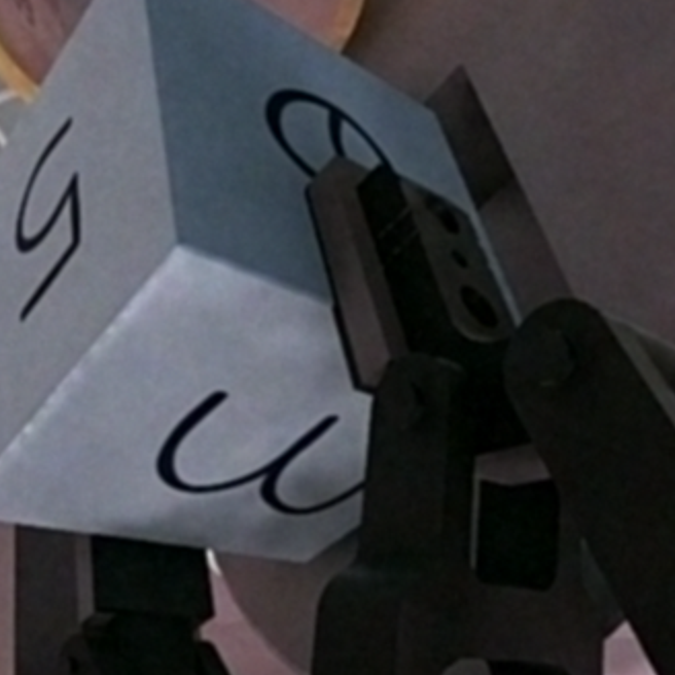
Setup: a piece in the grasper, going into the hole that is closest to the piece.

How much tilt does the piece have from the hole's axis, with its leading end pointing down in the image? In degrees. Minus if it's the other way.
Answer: +1

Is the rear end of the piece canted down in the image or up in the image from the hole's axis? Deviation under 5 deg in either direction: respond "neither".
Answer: neither
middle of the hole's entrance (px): (399, 289)
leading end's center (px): (371, 334)
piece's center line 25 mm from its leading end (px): (272, 298)
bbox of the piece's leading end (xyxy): [254, 111, 553, 564]
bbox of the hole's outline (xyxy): [275, 61, 592, 523]
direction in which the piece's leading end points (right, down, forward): [0.75, 0.25, 0.62]
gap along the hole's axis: 2.7 mm
